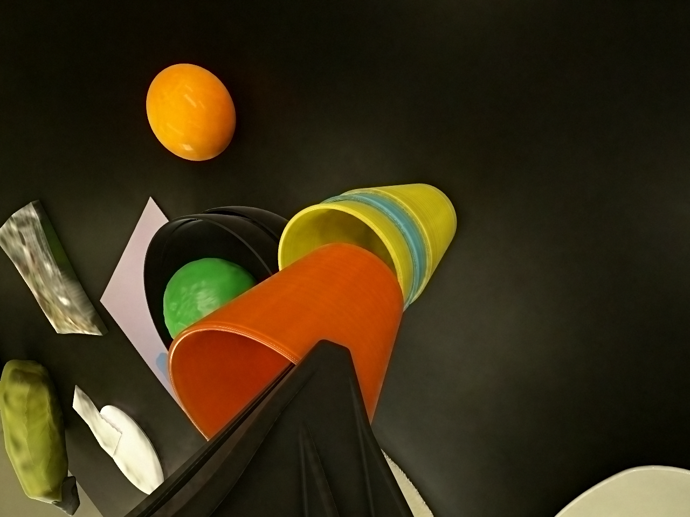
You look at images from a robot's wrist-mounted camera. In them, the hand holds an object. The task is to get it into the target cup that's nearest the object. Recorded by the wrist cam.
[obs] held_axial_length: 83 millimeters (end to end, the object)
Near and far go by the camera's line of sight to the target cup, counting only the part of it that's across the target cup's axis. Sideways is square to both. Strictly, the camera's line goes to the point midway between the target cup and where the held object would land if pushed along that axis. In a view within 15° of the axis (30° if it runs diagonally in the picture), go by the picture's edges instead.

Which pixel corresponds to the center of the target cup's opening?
(335, 275)
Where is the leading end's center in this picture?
(351, 291)
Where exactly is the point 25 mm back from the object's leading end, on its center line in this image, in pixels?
(329, 320)
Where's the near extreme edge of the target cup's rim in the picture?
(383, 241)
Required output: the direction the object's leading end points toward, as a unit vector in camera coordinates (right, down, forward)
[0.42, -0.47, 0.78]
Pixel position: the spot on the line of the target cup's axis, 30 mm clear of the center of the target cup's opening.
(301, 297)
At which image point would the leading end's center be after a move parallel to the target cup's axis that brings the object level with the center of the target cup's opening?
(362, 282)
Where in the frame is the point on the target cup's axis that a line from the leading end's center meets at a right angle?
(323, 283)
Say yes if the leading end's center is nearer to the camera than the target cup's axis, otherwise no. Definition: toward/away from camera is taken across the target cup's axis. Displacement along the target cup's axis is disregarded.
yes
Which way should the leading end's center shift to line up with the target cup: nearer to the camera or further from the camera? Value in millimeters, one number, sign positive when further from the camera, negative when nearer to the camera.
+13
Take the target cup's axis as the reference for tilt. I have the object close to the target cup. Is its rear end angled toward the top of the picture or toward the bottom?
Bottom
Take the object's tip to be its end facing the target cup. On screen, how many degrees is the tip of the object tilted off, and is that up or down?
11°, up
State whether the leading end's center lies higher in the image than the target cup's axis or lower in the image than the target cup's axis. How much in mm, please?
11 mm lower
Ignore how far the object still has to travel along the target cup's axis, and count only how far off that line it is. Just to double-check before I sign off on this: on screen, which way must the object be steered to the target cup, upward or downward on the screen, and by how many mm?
Upward, 11 mm
